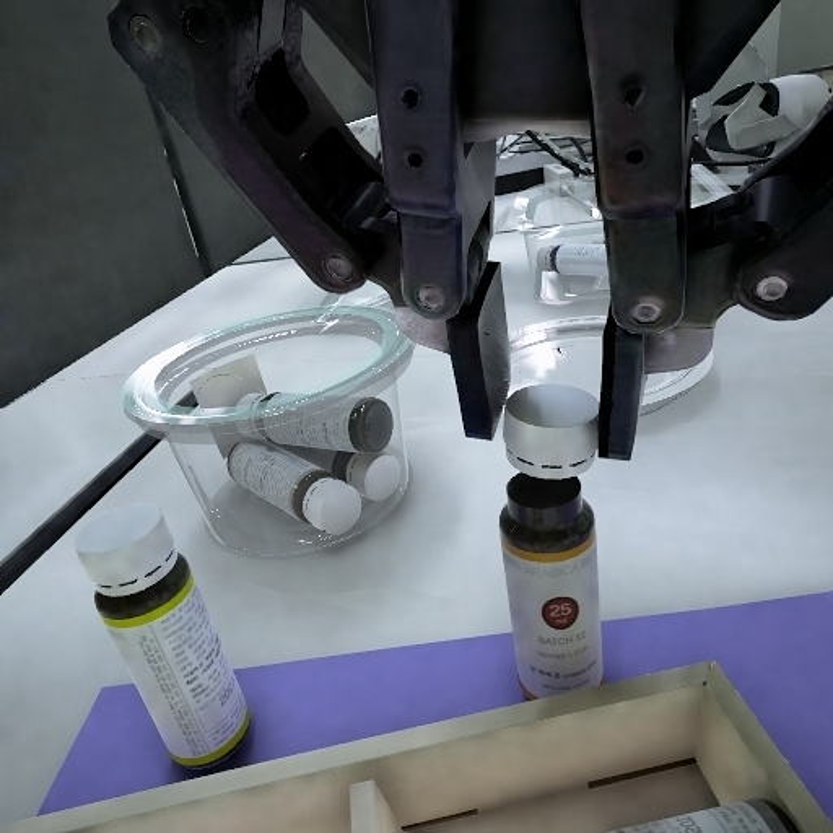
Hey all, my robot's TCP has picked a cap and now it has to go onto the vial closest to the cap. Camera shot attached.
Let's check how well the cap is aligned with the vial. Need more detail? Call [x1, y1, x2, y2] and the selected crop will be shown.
[450, 340, 660, 550]
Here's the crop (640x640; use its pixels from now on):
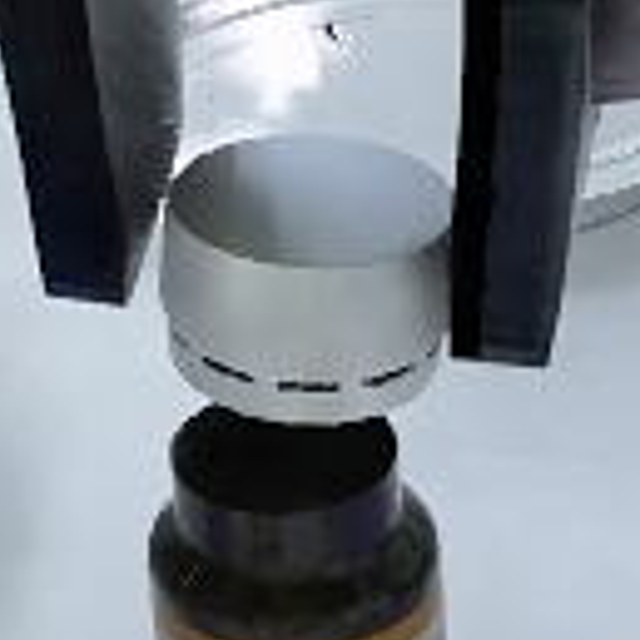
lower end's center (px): (302, 348)
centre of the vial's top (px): (282, 446)
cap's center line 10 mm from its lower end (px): (308, 235)
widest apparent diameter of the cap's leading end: 274 px
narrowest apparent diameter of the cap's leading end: 145 px
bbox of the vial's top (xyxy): [168, 386, 397, 512]
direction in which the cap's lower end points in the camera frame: [0.06, 0.87, 0.49]
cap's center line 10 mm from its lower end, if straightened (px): (293, 234)
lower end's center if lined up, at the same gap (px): (271, 332)
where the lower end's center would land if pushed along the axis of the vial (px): (312, 464)
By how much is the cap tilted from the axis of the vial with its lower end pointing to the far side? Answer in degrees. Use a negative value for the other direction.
2
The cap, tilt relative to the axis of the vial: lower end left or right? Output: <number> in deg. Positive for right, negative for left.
-6
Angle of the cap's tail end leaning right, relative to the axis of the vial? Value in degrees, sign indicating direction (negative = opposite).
6
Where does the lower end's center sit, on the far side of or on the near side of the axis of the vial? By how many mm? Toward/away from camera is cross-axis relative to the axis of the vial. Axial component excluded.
near side, 2.8 mm
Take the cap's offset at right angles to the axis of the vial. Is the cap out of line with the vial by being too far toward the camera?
Yes
